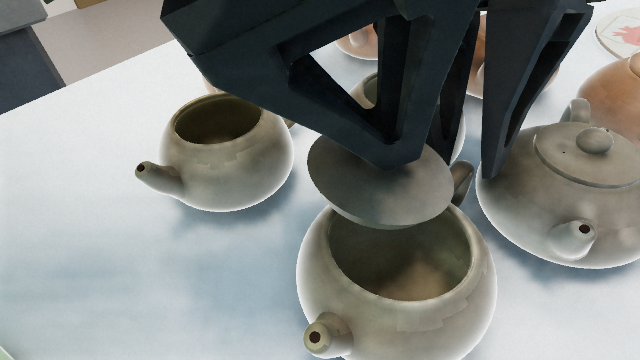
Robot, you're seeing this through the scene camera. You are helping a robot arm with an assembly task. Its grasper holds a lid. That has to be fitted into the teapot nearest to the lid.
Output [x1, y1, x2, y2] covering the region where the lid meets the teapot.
[290, 70, 580, 360]
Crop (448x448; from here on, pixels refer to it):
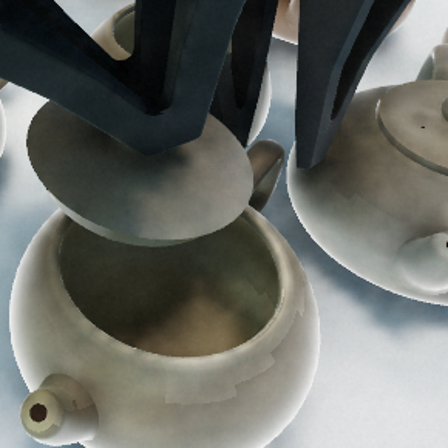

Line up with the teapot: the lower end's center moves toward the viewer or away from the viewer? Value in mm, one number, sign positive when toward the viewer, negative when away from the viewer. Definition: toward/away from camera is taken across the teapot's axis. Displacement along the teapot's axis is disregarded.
20.6

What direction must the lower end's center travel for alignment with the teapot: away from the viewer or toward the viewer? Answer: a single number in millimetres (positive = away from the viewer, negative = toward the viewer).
-20.6

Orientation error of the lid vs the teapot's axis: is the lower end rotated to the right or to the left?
left

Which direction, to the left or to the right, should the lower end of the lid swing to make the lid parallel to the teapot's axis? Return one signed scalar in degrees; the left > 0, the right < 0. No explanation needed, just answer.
-9.4

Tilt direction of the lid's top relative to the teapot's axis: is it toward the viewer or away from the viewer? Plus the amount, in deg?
away, 3.0 deg
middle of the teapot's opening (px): (166, 257)
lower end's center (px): (132, 173)
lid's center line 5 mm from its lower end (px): (136, 159)
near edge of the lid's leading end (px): (122, 244)
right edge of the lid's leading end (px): (225, 196)
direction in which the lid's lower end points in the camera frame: [-0.12, 0.72, 0.69]
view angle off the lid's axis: 48.3 deg
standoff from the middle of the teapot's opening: 6.9 mm
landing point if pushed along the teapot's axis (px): (131, 191)
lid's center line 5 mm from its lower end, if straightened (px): (133, 160)
